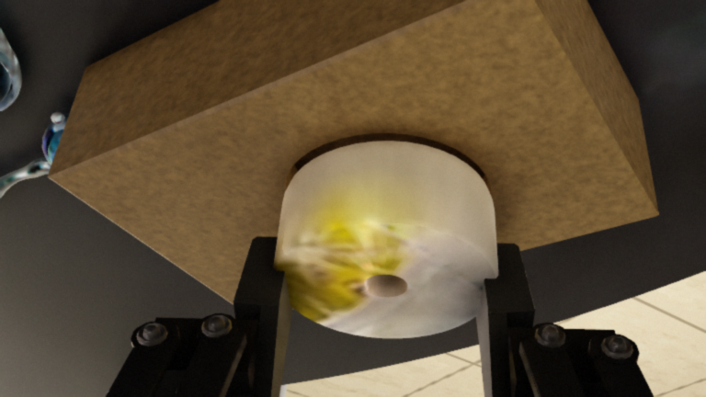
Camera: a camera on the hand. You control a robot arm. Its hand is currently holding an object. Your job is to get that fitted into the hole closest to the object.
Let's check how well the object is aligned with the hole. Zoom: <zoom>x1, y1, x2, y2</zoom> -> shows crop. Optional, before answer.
<zoom>220, 0, 590, 370</zoom>
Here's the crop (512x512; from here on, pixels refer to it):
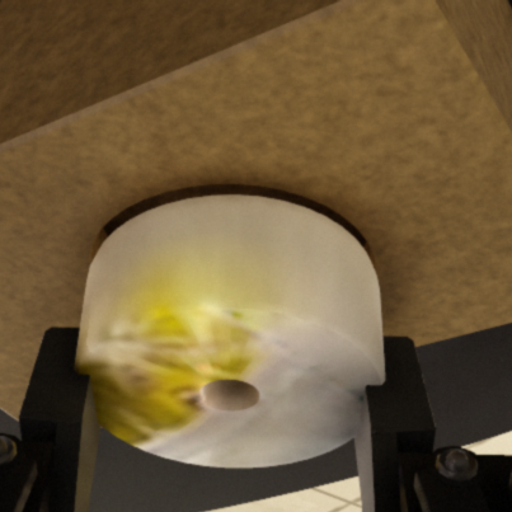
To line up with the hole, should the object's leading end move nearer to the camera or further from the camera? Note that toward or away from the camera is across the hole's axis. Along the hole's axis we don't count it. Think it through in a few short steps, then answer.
Leading end at [232, 287], hole at [231, 275]
Gap along the axis ≈ 4.5 mm
Pushed straight in, it lands at [233, 261]
Its miss has a component of 13.4 px nearer to the camera
Scale that way ≈ 4.03 px/mm
Offset = 13.4 / 4.03 = 3.3 mm
Final answer: further
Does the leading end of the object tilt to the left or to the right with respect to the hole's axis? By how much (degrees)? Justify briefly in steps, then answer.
Leading end at [232, 287]
10 mm back along its center line: [230, 345]
If it were straight, that would be at [229, 346]
The difference has a component of 1.0 px to the right
At about 7.29 px/mm, that's 1.0 / 7.29 = 0.1 mm
Its rear end leans asin(0.1 / 10) = 1° that way, so its leading end points to the left
Final answer: 1° left
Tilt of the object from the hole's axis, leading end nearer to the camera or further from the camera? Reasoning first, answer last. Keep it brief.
Leading end at [232, 287]
10 mm back along its center line: [230, 345]
If it were straight, that would be at [229, 346]
The difference has a component of 1.4 px nearer to the camera
At about 3.89 px/mm, that's 1.4 / 3.89 = 0.4 mm
Its rear end leans asin(0.4 / 10) = 2° that way, so its leading end points further from the camera
Final answer: further
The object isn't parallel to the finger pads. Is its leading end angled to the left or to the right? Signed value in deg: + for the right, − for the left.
0
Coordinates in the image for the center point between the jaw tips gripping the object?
[227, 379]
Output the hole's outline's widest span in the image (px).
286
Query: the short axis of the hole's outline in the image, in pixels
166
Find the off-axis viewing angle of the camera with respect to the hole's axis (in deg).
54
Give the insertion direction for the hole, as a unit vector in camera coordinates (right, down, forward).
[0.07, -0.81, 0.58]
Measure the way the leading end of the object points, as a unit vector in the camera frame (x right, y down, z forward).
[0.05, -0.79, 0.61]
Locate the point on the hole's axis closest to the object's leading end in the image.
[230, 300]
